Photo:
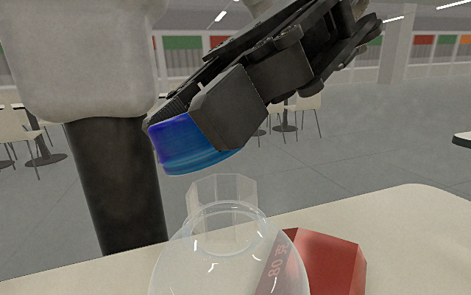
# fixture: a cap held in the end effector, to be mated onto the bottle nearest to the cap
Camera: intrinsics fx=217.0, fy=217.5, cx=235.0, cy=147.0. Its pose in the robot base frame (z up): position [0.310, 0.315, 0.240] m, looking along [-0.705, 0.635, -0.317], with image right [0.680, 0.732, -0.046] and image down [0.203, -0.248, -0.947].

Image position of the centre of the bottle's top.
(222,188)
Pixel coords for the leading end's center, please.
(206,155)
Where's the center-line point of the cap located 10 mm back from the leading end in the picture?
(196,130)
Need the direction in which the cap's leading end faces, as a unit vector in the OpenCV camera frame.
[0.33, 0.91, 0.23]
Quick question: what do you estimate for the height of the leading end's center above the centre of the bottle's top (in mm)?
10.3
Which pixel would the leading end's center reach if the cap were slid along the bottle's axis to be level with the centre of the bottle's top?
(208,181)
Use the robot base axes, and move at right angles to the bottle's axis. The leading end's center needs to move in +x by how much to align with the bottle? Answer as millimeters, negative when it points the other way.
8.0
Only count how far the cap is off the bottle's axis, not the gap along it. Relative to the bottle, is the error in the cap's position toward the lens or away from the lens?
Away from the lens
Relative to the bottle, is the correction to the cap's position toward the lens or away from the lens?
Toward the lens
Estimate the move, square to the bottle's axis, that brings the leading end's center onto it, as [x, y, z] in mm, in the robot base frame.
[8.0, 0.2, 0.0]
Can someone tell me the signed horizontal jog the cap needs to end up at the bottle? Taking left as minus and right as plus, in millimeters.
+4.8 mm
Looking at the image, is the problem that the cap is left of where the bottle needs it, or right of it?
It's left of it.
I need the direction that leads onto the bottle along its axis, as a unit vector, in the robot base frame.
[0.00, 0.00, -1.00]
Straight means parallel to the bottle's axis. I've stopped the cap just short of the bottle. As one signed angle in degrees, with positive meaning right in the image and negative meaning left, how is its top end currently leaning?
-16°
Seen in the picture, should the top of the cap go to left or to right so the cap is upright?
right
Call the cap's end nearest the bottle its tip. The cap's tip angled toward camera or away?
toward
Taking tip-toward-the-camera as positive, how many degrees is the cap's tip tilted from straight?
6 degrees
